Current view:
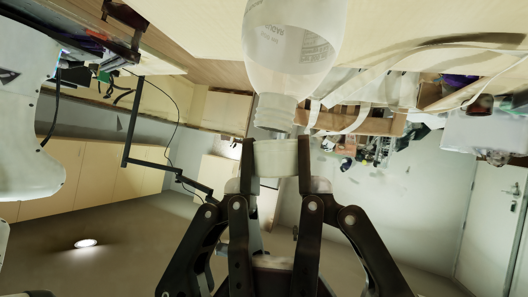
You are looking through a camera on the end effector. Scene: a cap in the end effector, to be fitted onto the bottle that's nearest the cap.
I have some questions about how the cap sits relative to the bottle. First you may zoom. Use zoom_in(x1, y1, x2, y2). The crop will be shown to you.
zoom_in(230, 110, 330, 210)
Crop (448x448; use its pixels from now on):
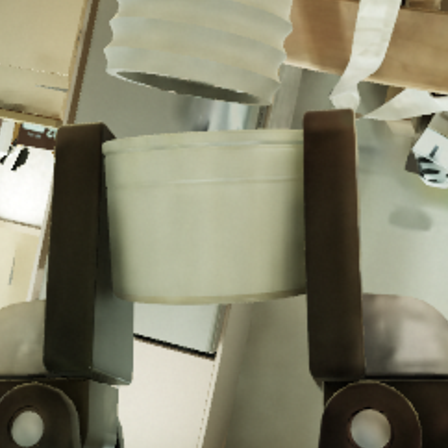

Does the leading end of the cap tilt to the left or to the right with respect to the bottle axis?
Left

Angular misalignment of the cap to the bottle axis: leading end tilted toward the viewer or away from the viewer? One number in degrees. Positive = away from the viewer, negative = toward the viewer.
+1

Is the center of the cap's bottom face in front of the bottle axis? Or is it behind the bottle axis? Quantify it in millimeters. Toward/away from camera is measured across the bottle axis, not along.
Unclear from this view: somewhere between 2.0 mm in front and 10.0 mm behind. I'd look again from closer, or from another side.
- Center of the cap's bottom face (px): [207, 138]
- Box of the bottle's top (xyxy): [105, 68, 271, 106]
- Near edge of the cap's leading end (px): [210, 130]
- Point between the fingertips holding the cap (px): [212, 136]
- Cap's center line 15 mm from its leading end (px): [212, 237]
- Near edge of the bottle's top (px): [188, 78]
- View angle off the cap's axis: 86°
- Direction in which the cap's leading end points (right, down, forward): [-0.05, -1.00, 0.03]
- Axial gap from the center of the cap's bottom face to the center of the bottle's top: 6.6 mm
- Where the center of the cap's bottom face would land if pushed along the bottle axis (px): [216, 95]
